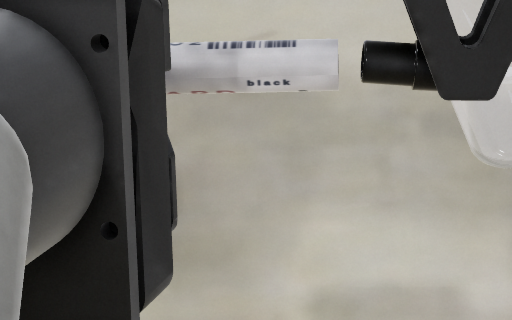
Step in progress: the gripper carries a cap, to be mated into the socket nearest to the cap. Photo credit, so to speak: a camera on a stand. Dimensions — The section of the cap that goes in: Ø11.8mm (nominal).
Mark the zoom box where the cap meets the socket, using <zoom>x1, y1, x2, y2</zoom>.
<zoom>310, 0, 460, 150</zoom>
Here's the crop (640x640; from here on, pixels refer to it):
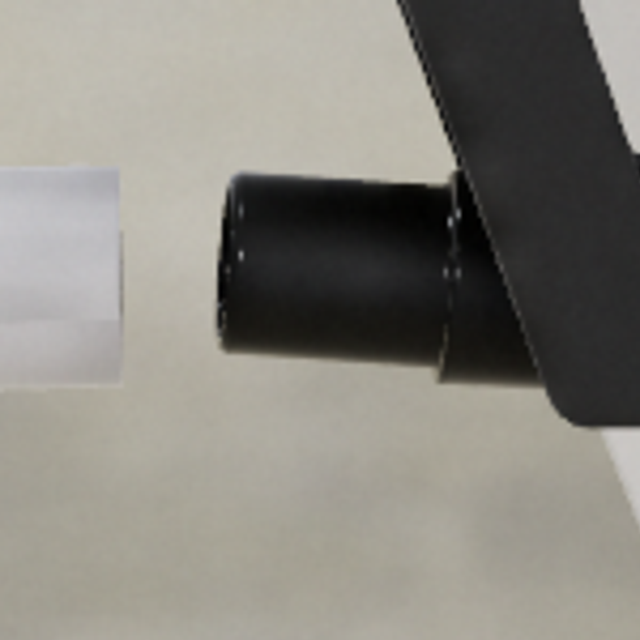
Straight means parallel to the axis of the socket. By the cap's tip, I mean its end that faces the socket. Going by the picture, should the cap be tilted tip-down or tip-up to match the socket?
tip-down
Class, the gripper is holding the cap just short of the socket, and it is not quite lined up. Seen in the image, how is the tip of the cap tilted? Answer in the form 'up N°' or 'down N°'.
up 5°
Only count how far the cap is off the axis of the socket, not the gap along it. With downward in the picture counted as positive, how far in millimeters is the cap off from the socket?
-0.7 mm
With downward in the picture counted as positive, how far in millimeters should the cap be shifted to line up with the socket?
+0.7 mm
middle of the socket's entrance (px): (121, 275)
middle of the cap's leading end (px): (223, 262)
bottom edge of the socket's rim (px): (123, 371)
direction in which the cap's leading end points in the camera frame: [-1.00, -0.07, 0.00]
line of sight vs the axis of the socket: 89°
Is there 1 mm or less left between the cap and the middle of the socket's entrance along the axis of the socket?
no
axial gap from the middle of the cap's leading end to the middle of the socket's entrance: 6.5 mm
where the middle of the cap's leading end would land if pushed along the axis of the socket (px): (121, 264)
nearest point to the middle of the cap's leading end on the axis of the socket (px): (224, 273)
